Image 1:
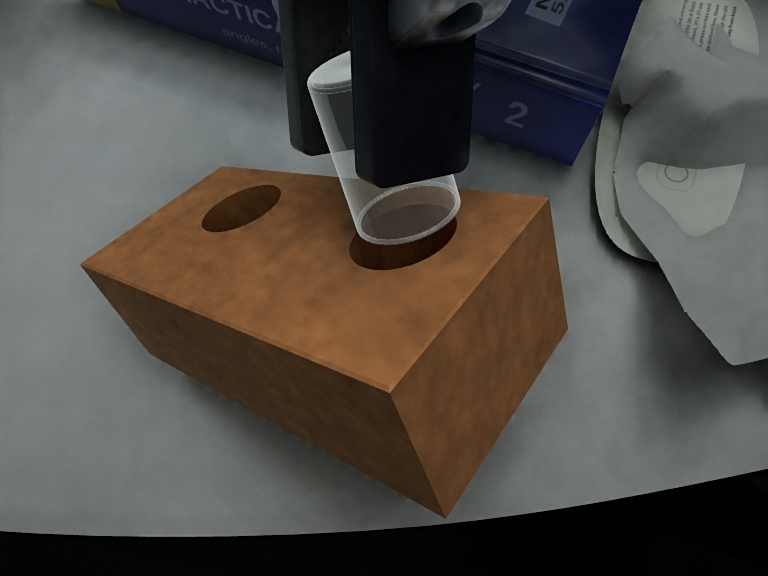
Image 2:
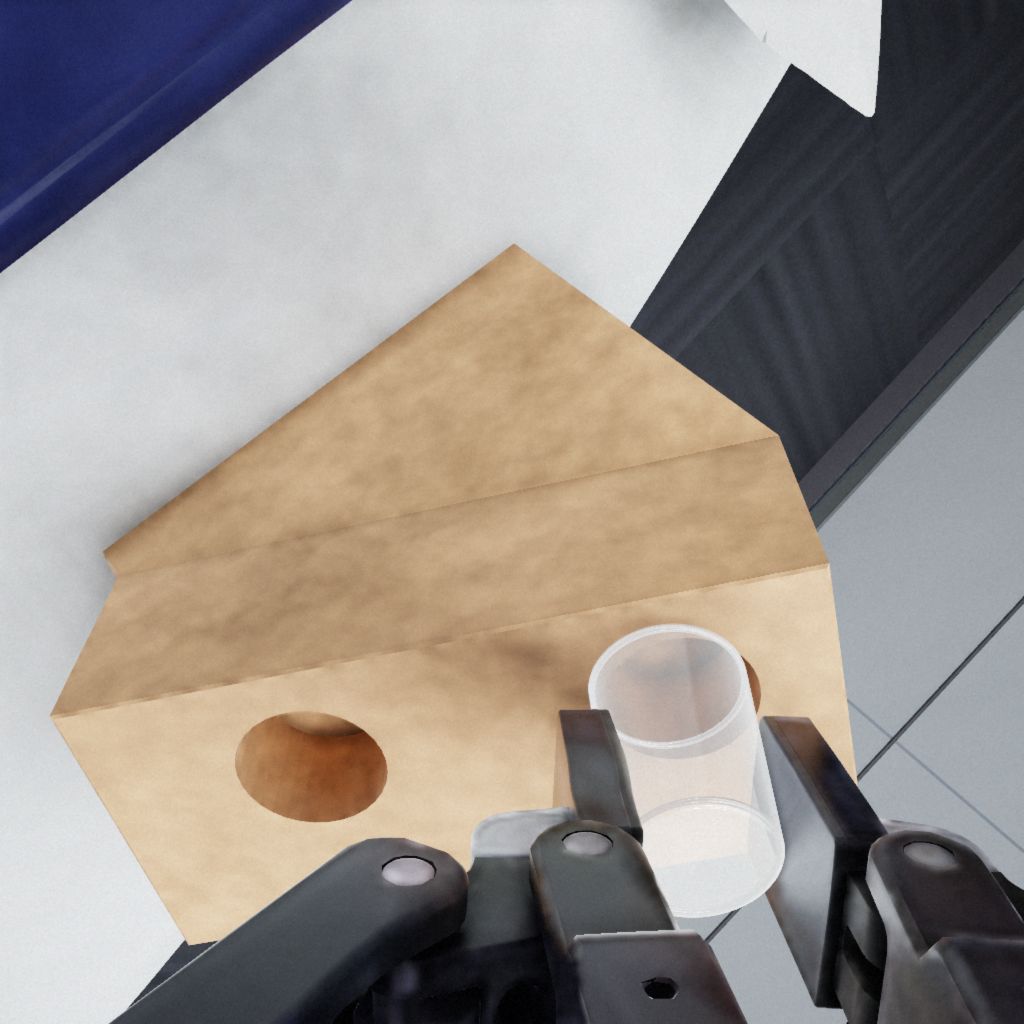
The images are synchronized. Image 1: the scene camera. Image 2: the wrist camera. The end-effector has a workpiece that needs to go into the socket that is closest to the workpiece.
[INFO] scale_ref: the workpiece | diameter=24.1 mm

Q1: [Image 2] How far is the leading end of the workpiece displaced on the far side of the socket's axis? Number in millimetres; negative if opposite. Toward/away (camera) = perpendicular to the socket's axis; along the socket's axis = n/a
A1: -5
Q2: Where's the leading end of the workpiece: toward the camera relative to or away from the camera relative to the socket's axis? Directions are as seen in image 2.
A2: toward
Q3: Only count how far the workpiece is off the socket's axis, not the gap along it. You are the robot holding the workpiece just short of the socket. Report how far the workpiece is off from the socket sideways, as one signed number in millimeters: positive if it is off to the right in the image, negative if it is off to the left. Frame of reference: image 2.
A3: -2 mm
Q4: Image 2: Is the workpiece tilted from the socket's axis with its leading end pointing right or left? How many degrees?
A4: 0.7° left
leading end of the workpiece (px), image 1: [407, 213]
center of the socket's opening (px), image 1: [401, 234]
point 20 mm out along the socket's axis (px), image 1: [374, 153]
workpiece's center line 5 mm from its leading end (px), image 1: [401, 194]
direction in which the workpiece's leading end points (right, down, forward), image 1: [0.29, 0.76, 0.59]
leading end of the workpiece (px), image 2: [667, 686]
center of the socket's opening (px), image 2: [680, 700]
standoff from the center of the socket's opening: 2 mm
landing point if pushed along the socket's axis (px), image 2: [666, 677]
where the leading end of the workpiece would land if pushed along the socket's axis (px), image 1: [410, 221]
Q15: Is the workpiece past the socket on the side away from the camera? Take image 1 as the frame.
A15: Yes
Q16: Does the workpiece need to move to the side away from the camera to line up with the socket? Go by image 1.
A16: No
